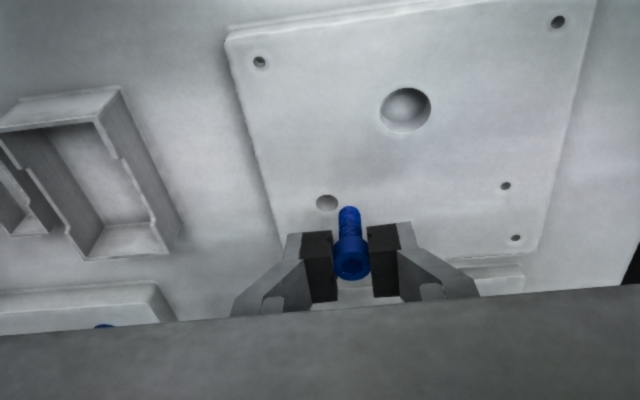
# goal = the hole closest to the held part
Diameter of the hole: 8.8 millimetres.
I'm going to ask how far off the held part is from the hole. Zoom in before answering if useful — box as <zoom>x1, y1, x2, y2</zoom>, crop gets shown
<zoom>260, 120, 410, 270</zoom>
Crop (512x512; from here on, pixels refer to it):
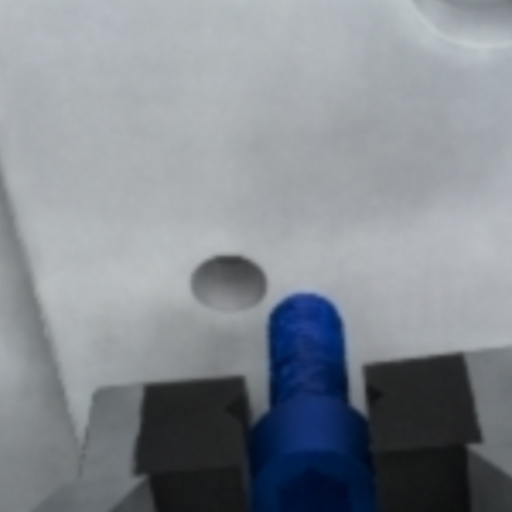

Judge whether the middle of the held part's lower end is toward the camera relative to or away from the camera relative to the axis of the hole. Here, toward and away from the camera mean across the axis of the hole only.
toward

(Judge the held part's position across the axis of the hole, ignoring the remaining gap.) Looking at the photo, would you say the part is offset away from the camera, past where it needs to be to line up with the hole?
No

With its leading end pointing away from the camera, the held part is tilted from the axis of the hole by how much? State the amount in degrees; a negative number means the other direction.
7

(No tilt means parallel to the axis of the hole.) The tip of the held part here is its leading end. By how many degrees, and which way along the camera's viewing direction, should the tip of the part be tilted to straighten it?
7° toward the camera

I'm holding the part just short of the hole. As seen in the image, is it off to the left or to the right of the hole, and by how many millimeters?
To the right, 8.7 mm

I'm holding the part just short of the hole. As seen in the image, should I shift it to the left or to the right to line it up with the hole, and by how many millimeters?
To the left, 8.7 mm

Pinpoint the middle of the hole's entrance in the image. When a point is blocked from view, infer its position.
(228, 285)

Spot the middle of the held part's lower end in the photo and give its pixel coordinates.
(305, 324)

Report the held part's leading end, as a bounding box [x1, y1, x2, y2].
[267, 293, 343, 354]

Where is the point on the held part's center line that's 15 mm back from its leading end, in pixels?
(310, 411)

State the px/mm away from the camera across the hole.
6.4

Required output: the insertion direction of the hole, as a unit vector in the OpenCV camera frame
[0.03, -0.64, 0.76]

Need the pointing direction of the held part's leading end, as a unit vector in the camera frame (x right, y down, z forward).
[0.02, -0.55, 0.83]

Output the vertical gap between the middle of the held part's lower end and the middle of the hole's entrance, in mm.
14.2

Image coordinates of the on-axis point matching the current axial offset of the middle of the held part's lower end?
(226, 369)

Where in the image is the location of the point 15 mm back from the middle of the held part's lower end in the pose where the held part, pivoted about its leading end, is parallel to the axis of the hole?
(308, 424)

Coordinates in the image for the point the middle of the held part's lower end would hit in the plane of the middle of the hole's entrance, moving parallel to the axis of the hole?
(302, 241)
